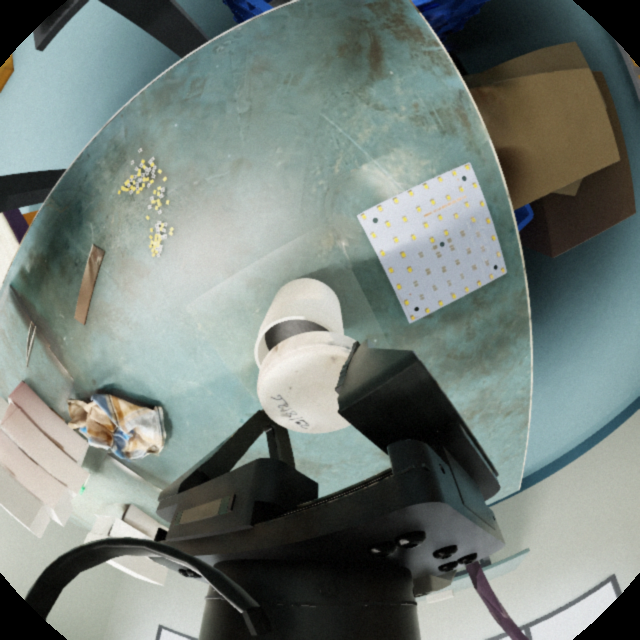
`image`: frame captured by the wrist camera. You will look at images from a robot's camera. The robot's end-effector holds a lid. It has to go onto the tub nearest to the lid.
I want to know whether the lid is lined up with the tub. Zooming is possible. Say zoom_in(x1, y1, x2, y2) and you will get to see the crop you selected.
zoom_in(220, 260, 430, 470)
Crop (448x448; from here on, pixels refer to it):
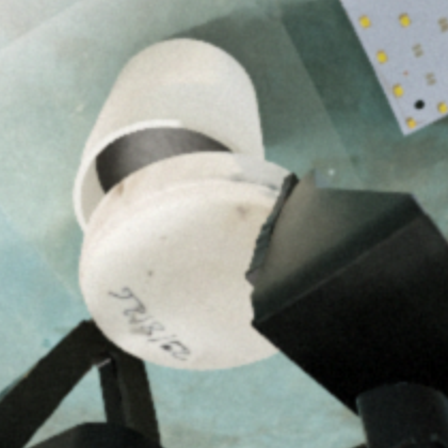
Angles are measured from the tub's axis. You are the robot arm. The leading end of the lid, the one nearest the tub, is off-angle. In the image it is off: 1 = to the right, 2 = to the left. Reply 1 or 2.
2
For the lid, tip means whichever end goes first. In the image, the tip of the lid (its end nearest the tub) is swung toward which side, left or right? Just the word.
left
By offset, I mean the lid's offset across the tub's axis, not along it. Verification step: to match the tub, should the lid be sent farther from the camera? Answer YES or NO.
NO
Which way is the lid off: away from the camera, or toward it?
away
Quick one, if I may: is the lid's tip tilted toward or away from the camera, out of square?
Toward
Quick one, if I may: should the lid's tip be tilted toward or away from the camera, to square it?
Away
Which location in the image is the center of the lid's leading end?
[207, 252]
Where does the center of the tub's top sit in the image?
[168, 207]
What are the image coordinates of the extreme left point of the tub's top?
[72, 197]
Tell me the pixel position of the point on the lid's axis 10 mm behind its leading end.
[210, 280]
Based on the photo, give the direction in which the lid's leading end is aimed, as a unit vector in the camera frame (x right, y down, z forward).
[-0.08, -0.51, 0.85]
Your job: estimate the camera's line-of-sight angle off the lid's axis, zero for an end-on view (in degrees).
43
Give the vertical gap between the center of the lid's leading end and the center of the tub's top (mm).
15
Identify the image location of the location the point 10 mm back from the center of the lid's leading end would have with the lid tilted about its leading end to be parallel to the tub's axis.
[206, 278]
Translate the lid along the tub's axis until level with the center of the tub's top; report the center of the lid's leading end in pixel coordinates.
[208, 219]
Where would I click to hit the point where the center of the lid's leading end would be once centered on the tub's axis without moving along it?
[163, 241]
